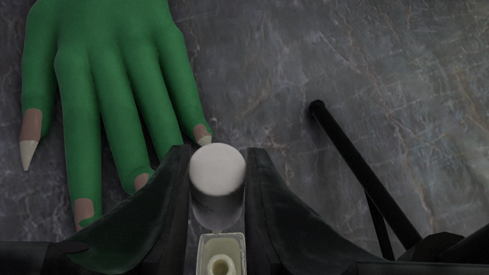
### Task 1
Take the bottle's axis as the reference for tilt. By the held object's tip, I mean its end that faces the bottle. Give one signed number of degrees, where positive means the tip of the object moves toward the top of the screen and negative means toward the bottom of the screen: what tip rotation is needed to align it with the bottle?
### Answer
2

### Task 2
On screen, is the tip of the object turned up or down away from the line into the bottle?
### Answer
down

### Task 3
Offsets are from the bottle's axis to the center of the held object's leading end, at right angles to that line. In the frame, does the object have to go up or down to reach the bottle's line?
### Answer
It has to go down in the frame.

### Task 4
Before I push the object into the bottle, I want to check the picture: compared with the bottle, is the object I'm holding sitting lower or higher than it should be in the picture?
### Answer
higher

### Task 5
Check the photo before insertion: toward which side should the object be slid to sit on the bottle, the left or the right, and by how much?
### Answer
The right, 1 mm
